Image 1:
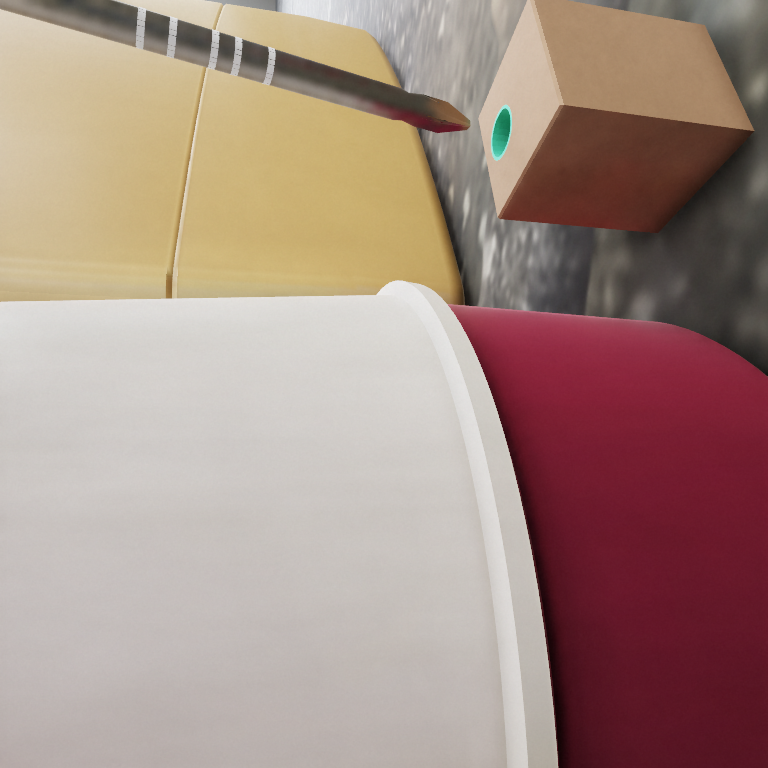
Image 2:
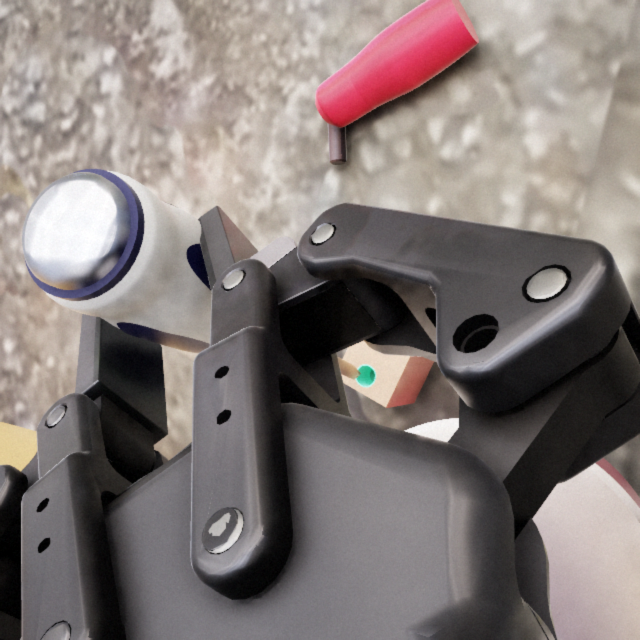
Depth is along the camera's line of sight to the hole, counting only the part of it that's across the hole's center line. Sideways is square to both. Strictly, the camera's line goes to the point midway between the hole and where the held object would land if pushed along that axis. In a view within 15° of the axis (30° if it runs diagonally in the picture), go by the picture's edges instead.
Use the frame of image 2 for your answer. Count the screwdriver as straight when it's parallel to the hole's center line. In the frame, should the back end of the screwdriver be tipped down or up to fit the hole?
down
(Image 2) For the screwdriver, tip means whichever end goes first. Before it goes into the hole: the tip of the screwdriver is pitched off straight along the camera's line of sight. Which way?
Away from the lens
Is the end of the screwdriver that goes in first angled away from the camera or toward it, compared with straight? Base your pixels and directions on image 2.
away
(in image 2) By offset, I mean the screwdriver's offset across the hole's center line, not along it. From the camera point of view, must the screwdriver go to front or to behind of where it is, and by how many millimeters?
To front, 0.9 mm
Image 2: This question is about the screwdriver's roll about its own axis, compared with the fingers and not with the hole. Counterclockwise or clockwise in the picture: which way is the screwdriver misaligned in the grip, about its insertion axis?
counterclockwise
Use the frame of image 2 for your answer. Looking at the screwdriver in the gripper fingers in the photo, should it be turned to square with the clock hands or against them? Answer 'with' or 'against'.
with
